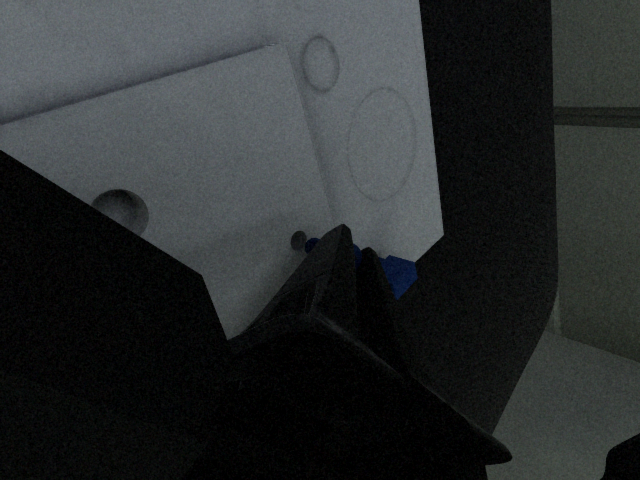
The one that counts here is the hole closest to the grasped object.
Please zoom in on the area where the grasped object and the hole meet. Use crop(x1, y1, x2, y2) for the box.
crop(250, 200, 350, 300)
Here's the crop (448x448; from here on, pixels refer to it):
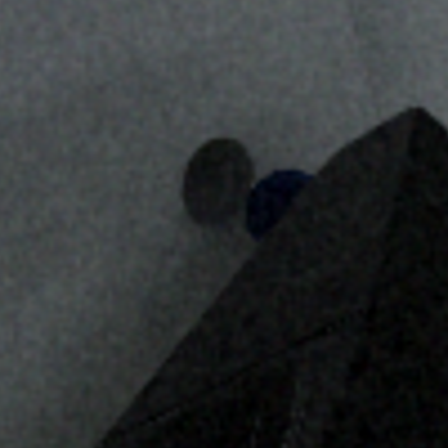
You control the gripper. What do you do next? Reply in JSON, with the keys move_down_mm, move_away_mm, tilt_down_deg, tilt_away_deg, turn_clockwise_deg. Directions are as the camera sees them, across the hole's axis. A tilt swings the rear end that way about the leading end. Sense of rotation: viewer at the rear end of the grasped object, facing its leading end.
{"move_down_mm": -0.6, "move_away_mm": -4.7, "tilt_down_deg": -1, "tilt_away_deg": 12, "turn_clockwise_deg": 0}
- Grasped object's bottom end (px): (280, 208)
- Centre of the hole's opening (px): (219, 182)
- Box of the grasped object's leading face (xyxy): [243, 167, 315, 249]
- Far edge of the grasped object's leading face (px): (313, 219)
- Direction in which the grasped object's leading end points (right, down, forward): [-0.51, -0.16, 0.84]
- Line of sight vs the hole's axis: 41.9 deg
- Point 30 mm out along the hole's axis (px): (442, 253)
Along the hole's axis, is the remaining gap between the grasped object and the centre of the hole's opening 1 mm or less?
No
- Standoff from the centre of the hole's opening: 4.5 mm
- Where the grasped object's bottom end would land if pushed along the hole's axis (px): (250, 198)
